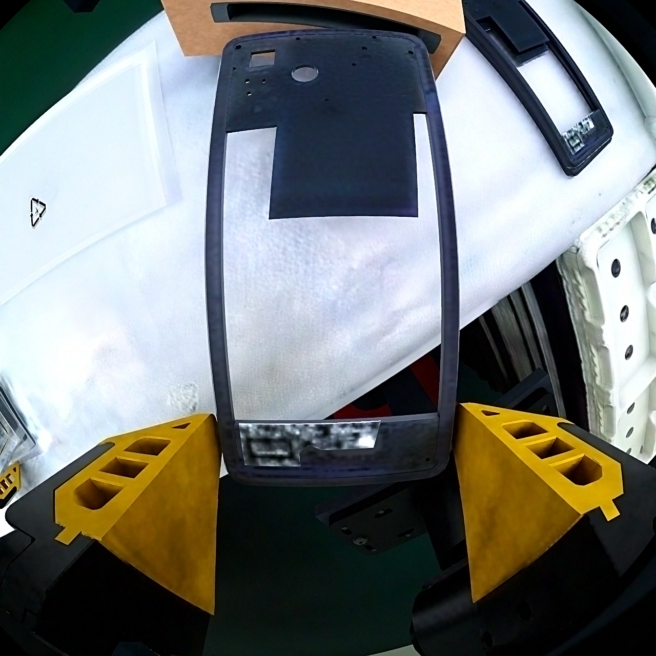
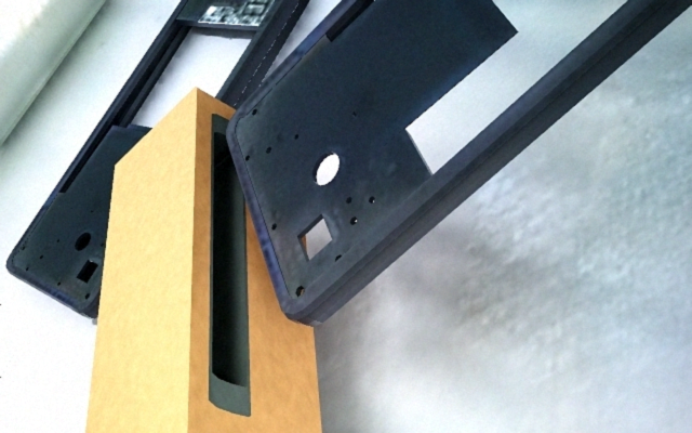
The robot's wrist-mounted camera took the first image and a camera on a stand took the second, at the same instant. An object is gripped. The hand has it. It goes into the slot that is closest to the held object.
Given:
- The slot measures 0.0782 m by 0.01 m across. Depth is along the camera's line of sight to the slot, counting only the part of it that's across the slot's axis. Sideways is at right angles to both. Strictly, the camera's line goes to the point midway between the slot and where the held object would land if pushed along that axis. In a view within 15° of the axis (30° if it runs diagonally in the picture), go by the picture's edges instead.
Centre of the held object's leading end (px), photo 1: [324, 33]
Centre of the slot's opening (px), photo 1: [323, 17]
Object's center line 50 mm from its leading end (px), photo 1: [328, 134]
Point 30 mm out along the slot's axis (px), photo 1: [306, 60]
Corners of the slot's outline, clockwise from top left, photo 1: [225, 3], [425, 31], [417, 47], [229, 20]
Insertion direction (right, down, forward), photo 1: [0.18, -0.98, -0.03]
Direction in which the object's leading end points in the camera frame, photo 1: [-0.03, -0.99, -0.11]
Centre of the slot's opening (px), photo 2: [228, 245]
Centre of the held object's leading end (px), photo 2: [257, 221]
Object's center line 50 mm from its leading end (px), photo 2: [398, 85]
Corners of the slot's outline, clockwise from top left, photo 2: [214, 129], [241, 144], [247, 388], [212, 377]
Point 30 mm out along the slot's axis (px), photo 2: [306, 184]
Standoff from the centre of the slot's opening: 9.8 mm
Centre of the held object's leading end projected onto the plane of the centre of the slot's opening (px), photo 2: [233, 240]
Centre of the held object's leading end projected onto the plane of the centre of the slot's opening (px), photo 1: [329, 20]
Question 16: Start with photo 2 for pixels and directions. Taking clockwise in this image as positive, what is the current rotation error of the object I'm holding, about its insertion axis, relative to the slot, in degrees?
-4°
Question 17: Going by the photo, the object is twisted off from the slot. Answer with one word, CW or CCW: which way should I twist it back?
CW
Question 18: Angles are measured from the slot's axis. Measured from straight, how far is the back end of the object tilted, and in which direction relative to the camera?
12°, away from the camera
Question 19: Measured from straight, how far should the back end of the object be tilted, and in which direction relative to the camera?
12°, toward the camera
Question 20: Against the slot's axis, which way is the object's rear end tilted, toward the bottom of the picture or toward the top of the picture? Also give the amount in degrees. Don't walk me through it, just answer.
Up, 5°
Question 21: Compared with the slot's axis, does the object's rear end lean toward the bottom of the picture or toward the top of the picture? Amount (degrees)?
Up, 5°
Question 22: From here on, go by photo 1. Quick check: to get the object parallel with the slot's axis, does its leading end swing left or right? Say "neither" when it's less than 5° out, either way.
Right
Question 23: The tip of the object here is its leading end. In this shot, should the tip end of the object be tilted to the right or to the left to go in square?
It should be tilted to the right.
